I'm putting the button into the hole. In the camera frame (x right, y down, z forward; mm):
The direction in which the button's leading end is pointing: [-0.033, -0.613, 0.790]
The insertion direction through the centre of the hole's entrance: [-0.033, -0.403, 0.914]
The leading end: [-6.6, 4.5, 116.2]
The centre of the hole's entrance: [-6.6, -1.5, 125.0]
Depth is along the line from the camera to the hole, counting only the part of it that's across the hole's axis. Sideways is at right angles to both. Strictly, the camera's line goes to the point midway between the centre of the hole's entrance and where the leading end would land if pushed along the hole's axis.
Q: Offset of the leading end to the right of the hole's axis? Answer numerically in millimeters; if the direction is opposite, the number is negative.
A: -0.2
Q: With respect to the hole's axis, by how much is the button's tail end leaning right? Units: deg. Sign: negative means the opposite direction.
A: 1
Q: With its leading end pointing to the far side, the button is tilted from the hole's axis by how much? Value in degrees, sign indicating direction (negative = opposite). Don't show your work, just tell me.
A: -14
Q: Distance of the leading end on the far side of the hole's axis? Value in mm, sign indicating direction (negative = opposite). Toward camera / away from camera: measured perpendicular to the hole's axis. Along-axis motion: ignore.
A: 2.0
